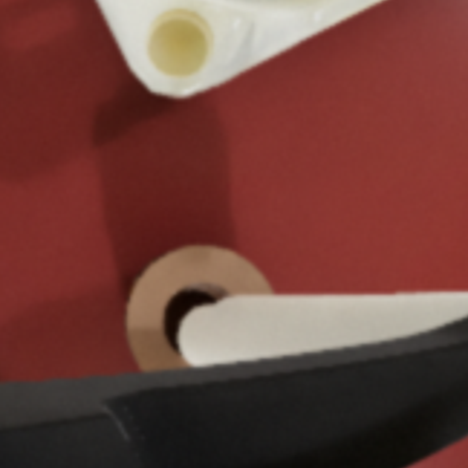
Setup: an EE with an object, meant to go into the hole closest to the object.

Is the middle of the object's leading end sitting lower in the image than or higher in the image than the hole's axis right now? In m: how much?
lower, 0.0036 m
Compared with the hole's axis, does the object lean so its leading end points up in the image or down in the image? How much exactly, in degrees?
up, 2 deg
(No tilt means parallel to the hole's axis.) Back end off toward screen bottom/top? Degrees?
Toward screen bottom, 2°
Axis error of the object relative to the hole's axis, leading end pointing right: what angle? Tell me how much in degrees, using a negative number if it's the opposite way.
-20
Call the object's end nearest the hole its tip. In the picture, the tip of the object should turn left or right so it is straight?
right
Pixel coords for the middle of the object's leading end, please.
[207, 337]
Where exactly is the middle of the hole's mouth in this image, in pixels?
[203, 322]
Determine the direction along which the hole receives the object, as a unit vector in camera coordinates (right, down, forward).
[-0.32, 0.28, 0.90]
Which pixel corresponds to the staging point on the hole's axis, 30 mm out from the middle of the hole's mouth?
[217, 321]
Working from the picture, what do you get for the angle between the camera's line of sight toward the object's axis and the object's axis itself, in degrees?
26 deg
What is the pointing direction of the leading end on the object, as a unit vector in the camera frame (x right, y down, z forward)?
[-0.63, 0.20, 0.75]
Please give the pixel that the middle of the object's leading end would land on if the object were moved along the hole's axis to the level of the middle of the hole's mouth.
[200, 337]
